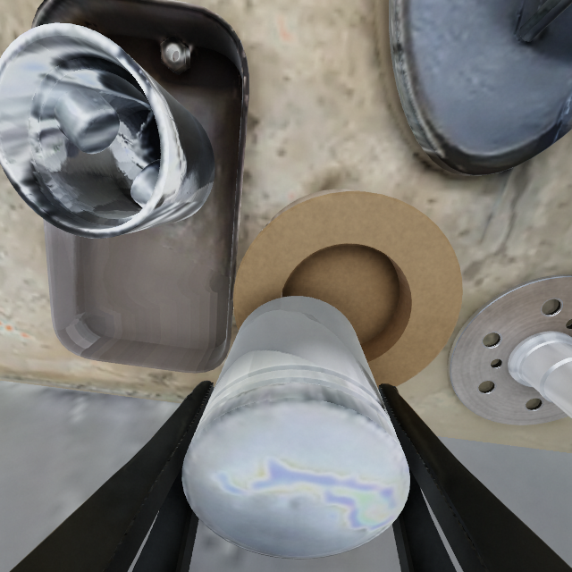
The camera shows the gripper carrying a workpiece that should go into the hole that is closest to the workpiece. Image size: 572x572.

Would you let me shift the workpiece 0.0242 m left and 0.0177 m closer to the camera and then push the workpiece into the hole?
No. That move goes the wrong way. Move the workpiece 0.0242 m right and 0.0177 m closer to the camera. Then push it straight in.
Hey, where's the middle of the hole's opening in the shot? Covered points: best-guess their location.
(344, 310)
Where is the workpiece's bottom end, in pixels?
(296, 354)
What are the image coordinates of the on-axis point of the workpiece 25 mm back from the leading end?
(296, 392)
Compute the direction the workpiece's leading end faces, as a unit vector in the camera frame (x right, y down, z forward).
[0.03, -0.35, 0.94]
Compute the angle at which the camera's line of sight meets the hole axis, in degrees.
27
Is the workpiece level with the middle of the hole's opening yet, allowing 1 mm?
no
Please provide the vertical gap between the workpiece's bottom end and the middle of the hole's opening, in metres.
0.0042
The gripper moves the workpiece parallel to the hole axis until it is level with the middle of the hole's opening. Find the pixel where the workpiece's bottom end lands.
(296, 349)
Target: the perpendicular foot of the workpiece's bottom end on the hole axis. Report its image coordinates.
(346, 314)
